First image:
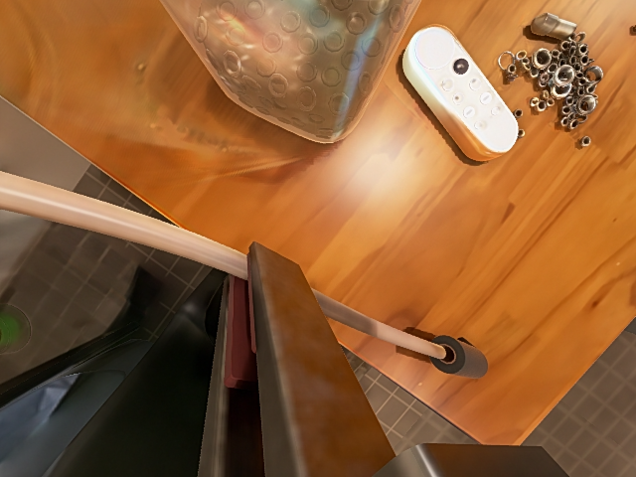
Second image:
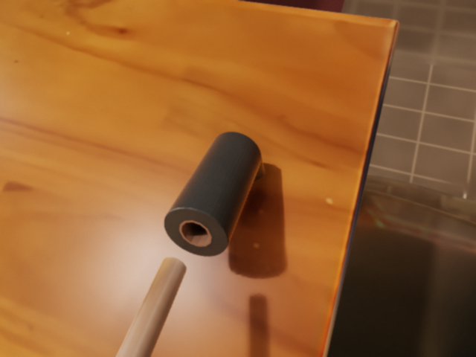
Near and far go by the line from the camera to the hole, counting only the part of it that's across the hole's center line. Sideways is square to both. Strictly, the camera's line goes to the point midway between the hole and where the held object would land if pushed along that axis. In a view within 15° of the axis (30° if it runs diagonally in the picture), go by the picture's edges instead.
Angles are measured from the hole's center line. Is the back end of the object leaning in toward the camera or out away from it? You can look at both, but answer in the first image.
away

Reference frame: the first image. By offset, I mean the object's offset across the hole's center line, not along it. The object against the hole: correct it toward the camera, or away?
away
